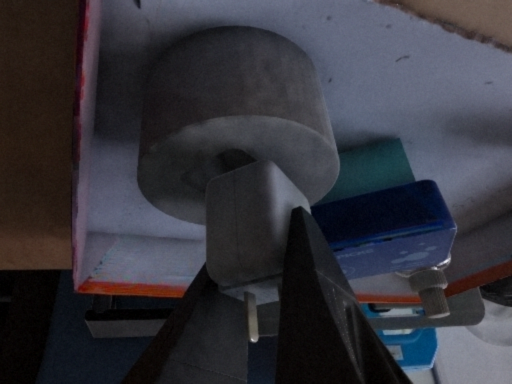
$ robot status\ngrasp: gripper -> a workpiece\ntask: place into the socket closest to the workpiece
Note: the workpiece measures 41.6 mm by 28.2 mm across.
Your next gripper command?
Turn the workpiece 8 deg counterclockwise, as seen from its back end. Move the workpiece 7.7 mm left and 2.8 mm away from the camera. Then guide it straight in.
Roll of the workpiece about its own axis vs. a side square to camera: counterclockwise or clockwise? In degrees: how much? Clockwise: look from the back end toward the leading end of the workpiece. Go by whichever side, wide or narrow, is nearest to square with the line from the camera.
counterclockwise, 25 deg
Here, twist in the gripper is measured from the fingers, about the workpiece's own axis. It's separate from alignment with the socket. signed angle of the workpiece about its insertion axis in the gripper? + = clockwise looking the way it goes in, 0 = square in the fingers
+8°
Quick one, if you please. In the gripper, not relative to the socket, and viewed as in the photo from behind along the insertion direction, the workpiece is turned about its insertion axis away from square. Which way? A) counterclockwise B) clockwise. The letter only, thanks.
B
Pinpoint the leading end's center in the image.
(259, 186)
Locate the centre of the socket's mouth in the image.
(240, 184)
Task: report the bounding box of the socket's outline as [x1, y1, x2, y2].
[174, 144, 299, 214]
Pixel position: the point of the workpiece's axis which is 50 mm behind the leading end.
(271, 312)
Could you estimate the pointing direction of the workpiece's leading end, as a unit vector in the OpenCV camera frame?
[-0.08, -0.85, 0.51]
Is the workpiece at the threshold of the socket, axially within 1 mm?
no
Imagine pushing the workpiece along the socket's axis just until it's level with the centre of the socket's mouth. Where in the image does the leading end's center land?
(258, 179)
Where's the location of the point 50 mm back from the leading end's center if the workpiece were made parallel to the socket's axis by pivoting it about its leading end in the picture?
(273, 312)
